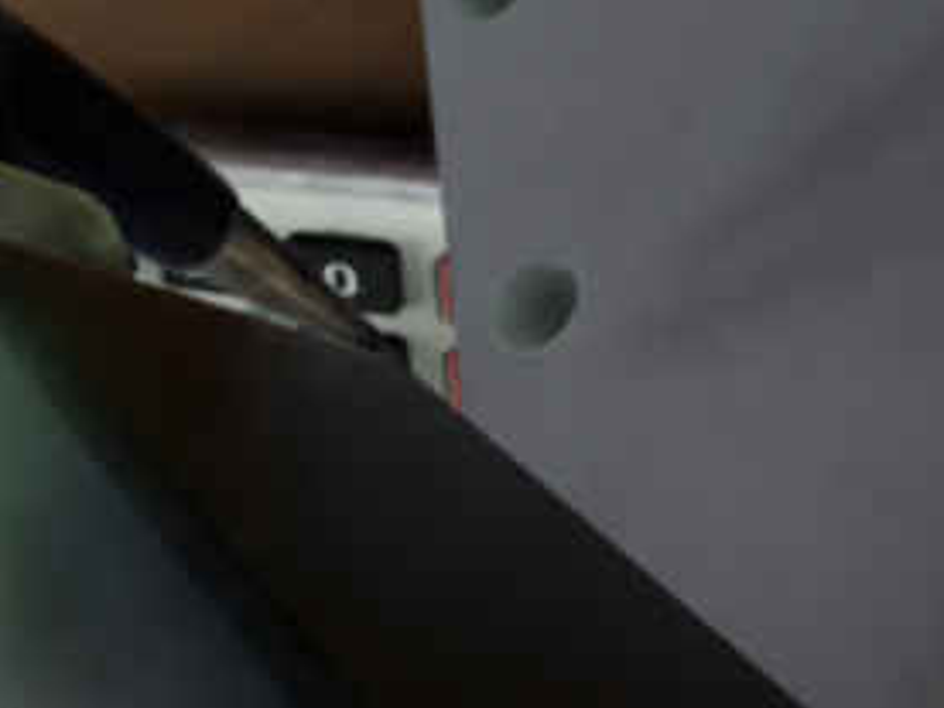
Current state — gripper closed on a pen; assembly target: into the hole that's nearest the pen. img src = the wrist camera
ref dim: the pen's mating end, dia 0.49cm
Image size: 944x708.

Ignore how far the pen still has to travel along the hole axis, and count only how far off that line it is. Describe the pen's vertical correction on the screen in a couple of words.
Move it up
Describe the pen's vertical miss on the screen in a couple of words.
Too far down
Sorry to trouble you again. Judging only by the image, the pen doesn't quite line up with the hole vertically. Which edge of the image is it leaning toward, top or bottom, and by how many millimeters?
Bottom, 9 mm
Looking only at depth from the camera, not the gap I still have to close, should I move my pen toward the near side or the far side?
Toward the near side.
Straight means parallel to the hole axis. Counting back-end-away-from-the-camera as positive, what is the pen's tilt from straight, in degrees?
5 degrees
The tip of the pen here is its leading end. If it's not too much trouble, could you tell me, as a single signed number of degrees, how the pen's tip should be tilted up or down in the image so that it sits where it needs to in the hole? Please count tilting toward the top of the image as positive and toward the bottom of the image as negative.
+6°
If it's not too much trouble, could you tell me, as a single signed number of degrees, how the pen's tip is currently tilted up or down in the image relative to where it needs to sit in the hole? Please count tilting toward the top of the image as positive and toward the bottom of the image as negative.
-6°
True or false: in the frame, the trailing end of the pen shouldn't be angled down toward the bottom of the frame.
False
